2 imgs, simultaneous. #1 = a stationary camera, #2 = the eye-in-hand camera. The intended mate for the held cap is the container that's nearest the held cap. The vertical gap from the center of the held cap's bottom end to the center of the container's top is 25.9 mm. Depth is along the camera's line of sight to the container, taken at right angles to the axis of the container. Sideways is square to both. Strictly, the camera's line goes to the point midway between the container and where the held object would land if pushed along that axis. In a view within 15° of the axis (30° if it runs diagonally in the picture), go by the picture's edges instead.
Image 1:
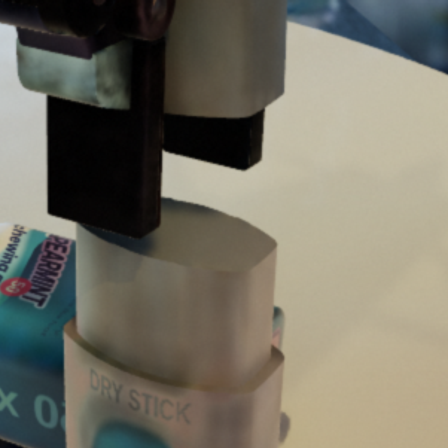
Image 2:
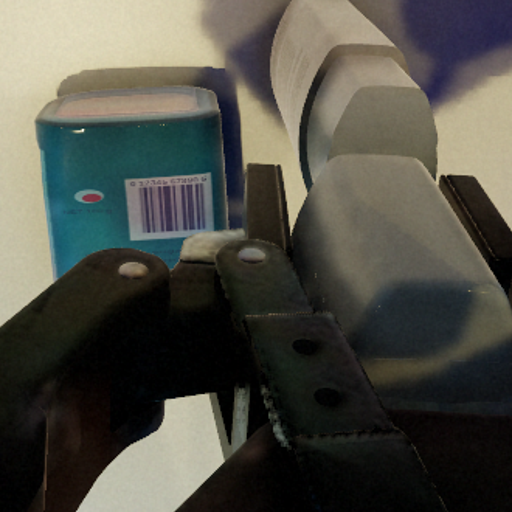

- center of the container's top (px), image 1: (174, 229)
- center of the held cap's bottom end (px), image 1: (164, 83)
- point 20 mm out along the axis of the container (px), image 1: (177, 135)
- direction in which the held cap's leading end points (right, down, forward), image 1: [0.00, 0.87, 0.49]
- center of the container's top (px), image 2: (381, 174)
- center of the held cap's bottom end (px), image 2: (362, 265)
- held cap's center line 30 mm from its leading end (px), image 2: (399, 366)
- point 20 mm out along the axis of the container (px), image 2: (403, 214)
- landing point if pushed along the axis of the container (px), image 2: (339, 206)
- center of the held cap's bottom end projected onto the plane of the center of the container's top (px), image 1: (162, 203)

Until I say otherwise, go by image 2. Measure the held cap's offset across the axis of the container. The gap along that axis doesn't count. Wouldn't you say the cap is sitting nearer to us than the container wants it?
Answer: No

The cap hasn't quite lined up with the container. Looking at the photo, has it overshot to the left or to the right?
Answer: It has overshot to the left.

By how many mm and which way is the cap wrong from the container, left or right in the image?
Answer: 11.3 mm left

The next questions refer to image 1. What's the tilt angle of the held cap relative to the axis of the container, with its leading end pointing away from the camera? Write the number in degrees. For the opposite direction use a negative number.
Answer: -1

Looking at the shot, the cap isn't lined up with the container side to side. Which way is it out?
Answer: Left

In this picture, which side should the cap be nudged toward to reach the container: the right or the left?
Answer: It should be nudged toward the right.
